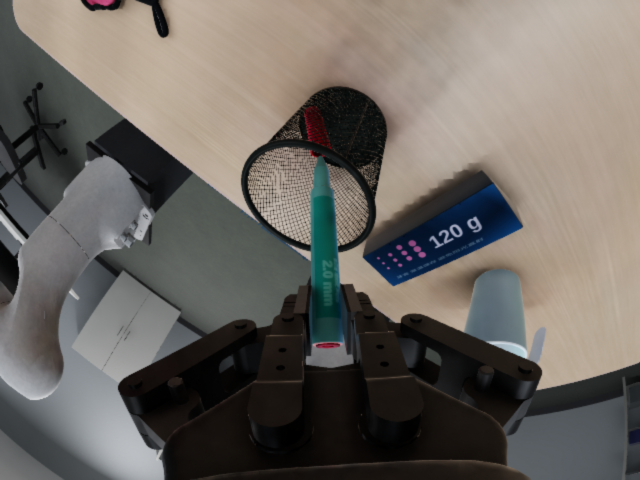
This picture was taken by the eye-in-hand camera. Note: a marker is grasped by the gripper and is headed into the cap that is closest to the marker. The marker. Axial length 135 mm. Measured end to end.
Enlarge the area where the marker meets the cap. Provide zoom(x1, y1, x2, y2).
zoom(270, 100, 370, 200)
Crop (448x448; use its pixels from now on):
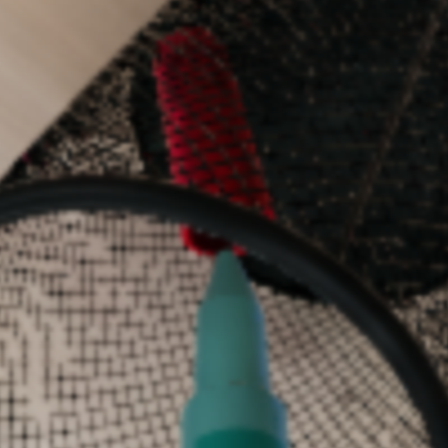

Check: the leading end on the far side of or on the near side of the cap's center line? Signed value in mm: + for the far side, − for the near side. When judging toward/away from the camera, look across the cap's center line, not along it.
-4.3

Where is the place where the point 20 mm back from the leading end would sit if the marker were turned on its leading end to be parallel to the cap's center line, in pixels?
(249, 355)

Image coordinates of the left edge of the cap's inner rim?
(189, 239)

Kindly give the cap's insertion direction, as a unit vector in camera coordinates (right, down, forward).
[-0.17, -0.93, 0.31]

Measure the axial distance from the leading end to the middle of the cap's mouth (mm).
7.8 mm

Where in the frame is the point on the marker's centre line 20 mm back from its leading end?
(230, 342)

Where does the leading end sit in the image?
(227, 254)

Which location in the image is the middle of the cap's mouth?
(229, 230)

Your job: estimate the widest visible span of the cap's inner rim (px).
80 px

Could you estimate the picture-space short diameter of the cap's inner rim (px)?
46 px

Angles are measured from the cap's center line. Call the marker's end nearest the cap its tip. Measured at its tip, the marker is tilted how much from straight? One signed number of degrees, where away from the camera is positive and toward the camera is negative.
+12.8°

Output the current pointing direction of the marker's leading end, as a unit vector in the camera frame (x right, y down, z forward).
[-0.03, -0.86, 0.50]

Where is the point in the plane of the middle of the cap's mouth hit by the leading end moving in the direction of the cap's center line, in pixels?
(219, 217)
